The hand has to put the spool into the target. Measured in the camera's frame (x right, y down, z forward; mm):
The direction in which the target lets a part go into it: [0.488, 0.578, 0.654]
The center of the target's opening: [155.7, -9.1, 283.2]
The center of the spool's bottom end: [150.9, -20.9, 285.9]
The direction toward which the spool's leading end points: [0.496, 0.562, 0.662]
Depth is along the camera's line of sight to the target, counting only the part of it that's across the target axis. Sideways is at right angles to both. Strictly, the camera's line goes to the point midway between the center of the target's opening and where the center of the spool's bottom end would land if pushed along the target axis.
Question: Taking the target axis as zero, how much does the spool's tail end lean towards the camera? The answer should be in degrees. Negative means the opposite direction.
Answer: 1
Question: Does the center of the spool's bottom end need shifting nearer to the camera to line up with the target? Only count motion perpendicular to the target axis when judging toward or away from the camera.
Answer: Yes
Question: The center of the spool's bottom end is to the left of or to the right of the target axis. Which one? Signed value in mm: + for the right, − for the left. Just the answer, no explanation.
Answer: -3.2
